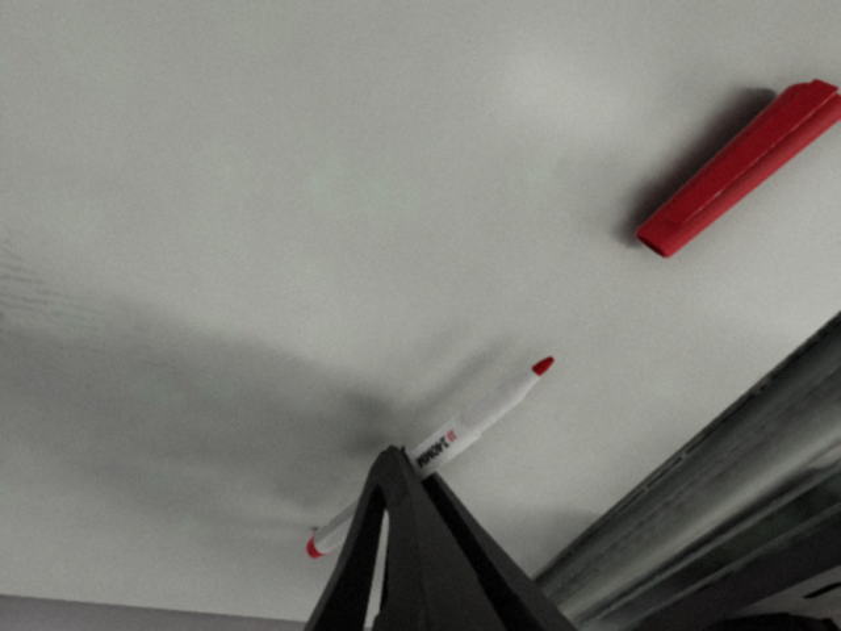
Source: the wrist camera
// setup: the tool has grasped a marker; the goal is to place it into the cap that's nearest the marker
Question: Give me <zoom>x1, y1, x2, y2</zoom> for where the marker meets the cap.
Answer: <zoom>480, 150, 810, 480</zoom>
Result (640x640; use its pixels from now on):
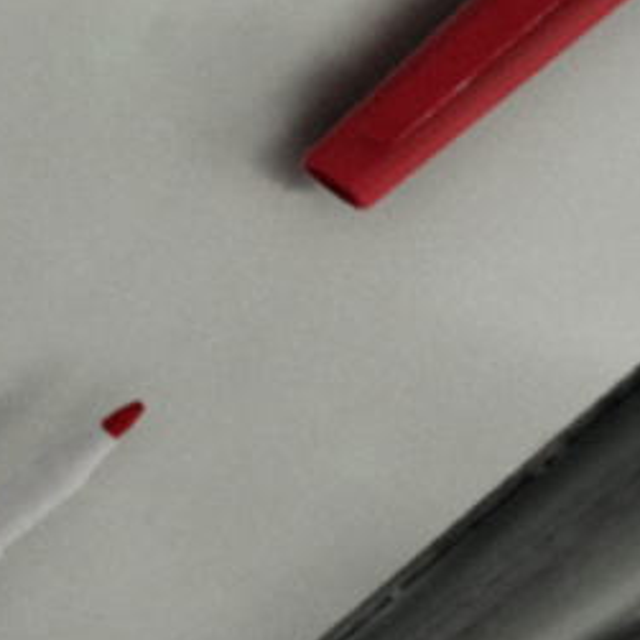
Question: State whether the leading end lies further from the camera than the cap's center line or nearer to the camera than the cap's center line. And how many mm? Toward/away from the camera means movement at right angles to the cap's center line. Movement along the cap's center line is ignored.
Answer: Can't tell exactly from this view: probably between 14.0 mm nearer and 3.0 mm nearer. A closer look or another angle would help.
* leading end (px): (142, 403)
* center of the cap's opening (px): (331, 185)
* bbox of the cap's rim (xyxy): [303, 163, 361, 208]
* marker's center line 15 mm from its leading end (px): (69, 462)
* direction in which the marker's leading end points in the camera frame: [0.64, -0.68, -0.37]
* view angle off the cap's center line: 82 deg
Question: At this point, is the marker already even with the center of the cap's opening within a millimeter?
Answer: no
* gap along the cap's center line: 38.5 mm
